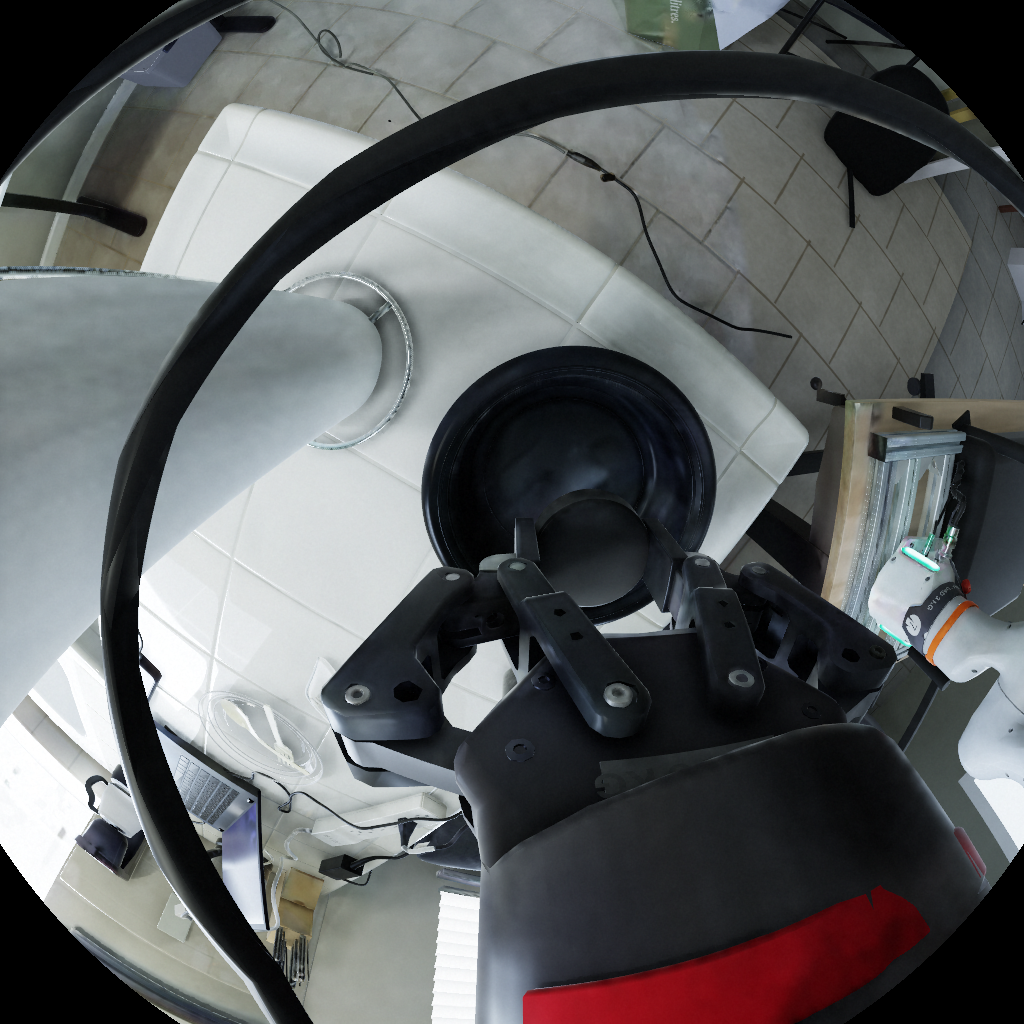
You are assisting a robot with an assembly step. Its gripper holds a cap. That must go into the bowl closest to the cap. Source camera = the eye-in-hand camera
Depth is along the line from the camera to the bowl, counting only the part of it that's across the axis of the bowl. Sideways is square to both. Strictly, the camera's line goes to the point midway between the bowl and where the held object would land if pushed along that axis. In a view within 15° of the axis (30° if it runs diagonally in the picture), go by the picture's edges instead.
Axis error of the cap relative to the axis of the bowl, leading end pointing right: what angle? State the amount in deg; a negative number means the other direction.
0
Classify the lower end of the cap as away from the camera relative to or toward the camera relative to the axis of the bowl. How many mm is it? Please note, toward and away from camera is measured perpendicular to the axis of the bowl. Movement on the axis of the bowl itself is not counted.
Toward, 15.3 mm
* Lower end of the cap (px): (587, 542)
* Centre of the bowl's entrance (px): (575, 505)
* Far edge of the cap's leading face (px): (603, 587)
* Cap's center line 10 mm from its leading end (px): (591, 554)
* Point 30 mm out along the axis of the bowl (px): (583, 526)
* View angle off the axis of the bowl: 22 deg
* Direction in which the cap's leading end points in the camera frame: [0.00, -0.37, 0.93]
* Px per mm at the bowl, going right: 1.7
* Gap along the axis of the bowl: 76.9 mm
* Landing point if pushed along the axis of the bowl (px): (565, 483)
